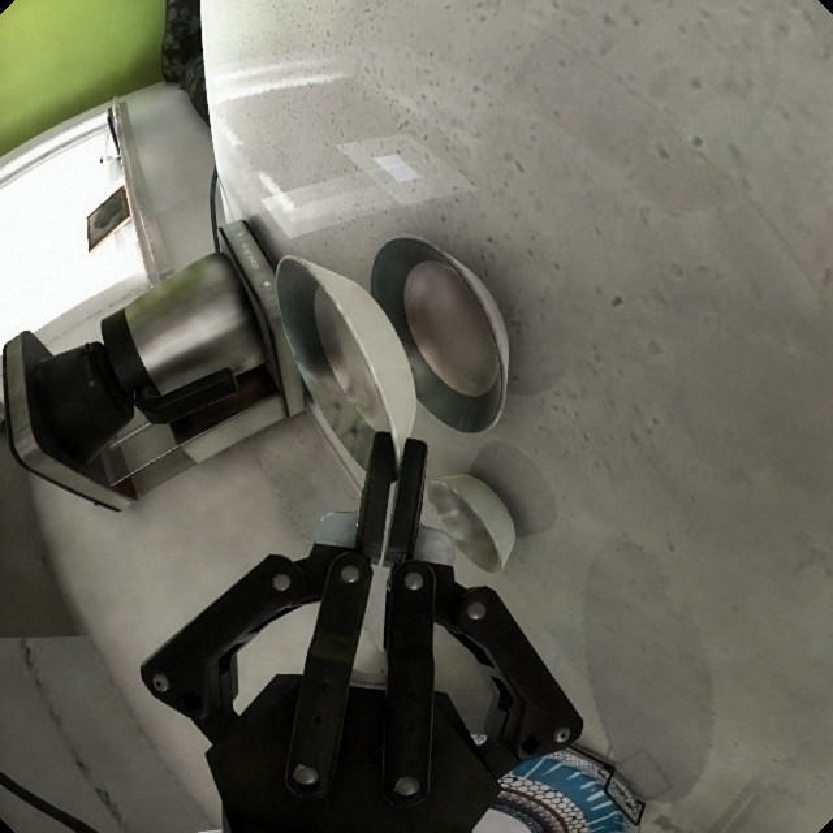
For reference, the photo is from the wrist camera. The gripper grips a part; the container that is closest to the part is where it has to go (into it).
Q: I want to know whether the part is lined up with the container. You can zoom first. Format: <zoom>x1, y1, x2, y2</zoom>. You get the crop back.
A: <zoom>280, 170, 640, 530</zoom>
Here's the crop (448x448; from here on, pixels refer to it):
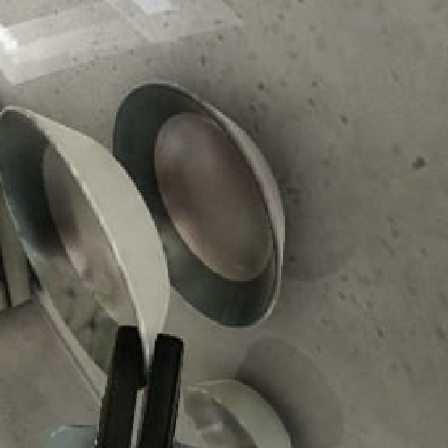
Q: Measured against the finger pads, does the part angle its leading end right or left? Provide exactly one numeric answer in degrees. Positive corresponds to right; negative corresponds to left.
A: 49
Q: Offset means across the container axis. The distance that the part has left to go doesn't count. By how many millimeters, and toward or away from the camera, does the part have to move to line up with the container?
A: 7.7 mm away from the camera.
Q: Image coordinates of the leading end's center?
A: (117, 227)
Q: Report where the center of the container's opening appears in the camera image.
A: (182, 211)
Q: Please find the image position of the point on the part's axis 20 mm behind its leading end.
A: (58, 255)
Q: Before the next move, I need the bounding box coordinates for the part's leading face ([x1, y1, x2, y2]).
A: [71, 137, 173, 312]
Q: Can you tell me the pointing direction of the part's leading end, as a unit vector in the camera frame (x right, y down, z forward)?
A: [0.81, -0.45, 0.38]
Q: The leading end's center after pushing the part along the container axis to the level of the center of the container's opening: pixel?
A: (187, 195)
